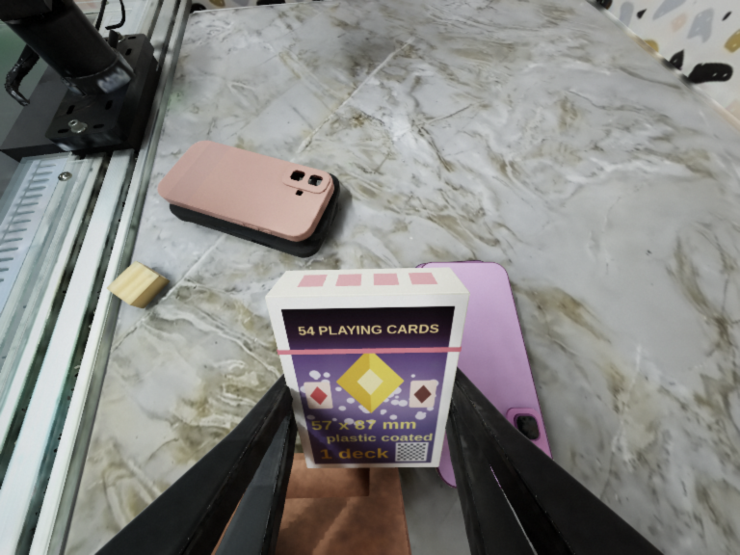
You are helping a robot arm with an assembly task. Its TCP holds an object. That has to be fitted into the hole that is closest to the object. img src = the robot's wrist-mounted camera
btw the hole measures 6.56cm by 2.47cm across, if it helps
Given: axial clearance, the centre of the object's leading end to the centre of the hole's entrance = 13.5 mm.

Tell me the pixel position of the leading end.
x=372, y=445
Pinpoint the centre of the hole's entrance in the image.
x=302, y=477
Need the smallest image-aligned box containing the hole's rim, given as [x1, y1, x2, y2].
[218, 457, 369, 500]
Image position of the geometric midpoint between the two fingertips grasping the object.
x=370, y=376
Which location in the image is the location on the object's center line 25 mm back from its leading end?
x=371, y=411
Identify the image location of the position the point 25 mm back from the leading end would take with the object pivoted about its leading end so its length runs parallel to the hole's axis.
x=371, y=392
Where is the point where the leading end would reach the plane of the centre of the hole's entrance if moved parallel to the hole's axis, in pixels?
x=373, y=474
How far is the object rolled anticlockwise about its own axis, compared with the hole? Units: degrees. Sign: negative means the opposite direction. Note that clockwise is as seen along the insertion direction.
-1
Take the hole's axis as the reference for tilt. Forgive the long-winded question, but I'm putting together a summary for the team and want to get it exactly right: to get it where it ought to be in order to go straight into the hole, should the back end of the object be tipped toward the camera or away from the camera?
Away
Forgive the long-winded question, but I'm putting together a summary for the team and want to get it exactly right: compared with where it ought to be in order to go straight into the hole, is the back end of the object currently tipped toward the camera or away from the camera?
Toward
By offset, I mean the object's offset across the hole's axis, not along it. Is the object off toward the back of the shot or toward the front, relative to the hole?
Toward the front
